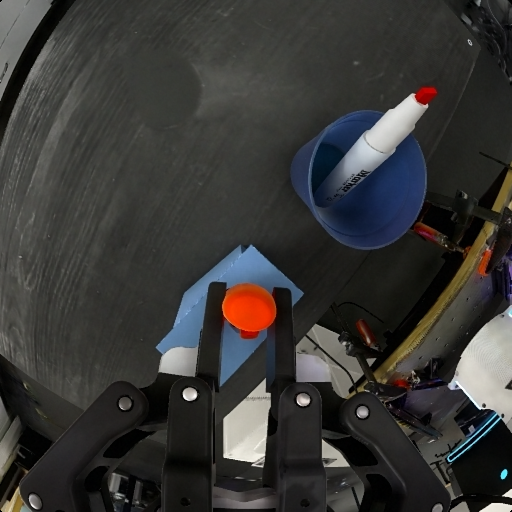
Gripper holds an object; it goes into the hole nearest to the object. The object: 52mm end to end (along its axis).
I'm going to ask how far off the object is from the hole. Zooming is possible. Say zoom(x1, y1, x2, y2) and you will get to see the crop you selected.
zoom(170, 230, 290, 350)
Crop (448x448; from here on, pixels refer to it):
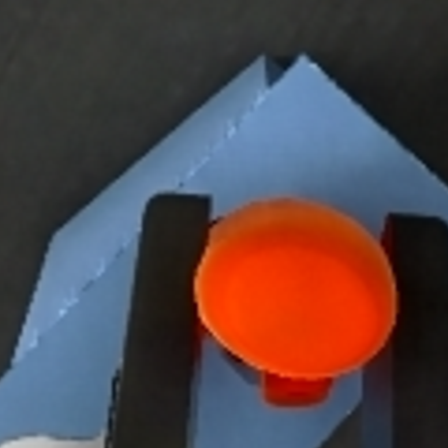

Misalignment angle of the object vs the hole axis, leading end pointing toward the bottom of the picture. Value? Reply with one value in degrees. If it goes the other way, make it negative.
-3.5

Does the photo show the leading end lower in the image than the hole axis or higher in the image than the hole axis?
Higher

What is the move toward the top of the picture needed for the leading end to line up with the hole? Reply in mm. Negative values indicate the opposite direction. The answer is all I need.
-3.1

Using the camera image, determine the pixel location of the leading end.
(282, 265)

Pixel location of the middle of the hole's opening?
(272, 287)

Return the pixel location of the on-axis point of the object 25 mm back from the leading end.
(290, 284)

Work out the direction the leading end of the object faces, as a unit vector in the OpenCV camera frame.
[-0.08, 0.10, 0.99]

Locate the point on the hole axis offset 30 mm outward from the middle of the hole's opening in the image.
(302, 300)

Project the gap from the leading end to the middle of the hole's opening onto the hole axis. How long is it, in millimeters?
Unclear when looking along the axis: probably 0 to 7 mm. A side view would help.

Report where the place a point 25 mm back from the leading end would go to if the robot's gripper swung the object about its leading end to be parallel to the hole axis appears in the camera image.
(309, 270)

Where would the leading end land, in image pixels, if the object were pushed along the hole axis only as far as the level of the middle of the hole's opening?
(281, 265)

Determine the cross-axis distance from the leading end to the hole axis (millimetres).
3.3
